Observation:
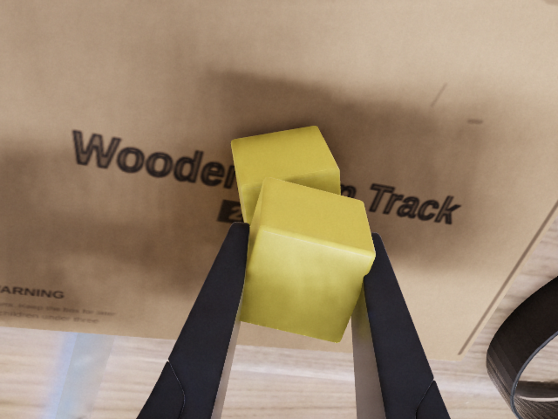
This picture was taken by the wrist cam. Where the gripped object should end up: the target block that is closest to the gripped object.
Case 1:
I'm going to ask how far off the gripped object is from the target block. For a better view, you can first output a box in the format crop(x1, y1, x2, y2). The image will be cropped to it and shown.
crop(200, 150, 410, 360)
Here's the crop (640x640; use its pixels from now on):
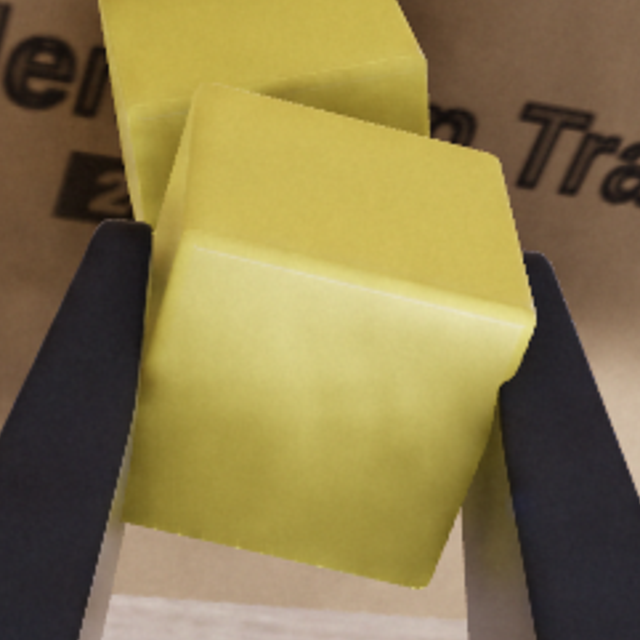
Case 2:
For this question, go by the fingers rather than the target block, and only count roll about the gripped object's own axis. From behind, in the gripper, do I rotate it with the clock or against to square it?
against
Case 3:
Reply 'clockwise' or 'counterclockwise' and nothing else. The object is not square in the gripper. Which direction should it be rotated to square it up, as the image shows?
counterclockwise
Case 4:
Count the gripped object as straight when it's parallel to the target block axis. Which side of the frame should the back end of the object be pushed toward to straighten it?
Right
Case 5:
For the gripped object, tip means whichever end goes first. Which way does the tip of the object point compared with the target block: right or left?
Right
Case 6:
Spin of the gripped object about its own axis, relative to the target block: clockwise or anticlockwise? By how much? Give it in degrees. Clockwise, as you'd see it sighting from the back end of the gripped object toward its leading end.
21° clockwise
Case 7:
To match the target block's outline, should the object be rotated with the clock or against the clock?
against
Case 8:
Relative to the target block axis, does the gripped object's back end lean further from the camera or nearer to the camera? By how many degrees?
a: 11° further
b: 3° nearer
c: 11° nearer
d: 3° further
c
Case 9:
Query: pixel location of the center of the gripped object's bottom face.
(307, 246)
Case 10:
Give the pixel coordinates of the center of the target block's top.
(291, 208)
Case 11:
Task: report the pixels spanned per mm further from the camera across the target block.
9.2
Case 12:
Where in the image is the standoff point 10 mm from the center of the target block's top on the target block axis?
(315, 279)
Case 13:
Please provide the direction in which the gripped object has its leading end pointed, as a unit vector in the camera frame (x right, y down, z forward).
[0.02, -0.46, 0.89]
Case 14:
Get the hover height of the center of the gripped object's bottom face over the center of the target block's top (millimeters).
6.3
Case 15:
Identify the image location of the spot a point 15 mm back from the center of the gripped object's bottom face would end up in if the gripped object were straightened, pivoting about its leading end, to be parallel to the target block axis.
(348, 364)
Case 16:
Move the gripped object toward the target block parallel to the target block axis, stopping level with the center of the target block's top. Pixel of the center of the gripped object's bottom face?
(292, 203)
